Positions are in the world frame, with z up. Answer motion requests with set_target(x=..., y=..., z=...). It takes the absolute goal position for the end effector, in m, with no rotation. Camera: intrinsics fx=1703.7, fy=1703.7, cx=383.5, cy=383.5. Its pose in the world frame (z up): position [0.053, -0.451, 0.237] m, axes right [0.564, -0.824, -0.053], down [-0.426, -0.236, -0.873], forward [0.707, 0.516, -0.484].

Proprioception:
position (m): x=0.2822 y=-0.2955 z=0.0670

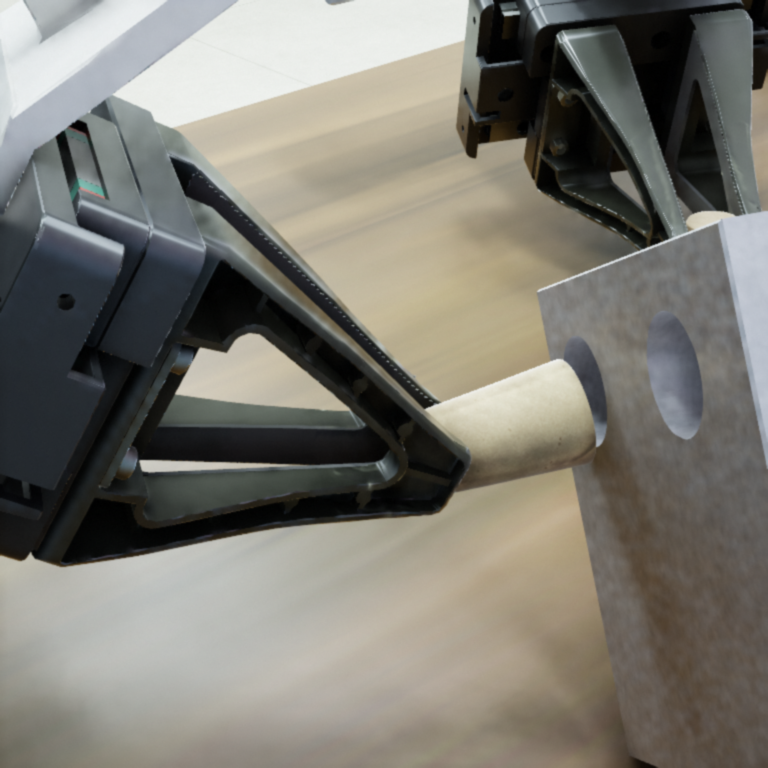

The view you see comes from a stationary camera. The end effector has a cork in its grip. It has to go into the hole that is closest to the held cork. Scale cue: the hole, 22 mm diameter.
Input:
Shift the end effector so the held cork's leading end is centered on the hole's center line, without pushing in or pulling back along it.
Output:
set_target(x=0.2843, y=-0.2929, z=0.0688)
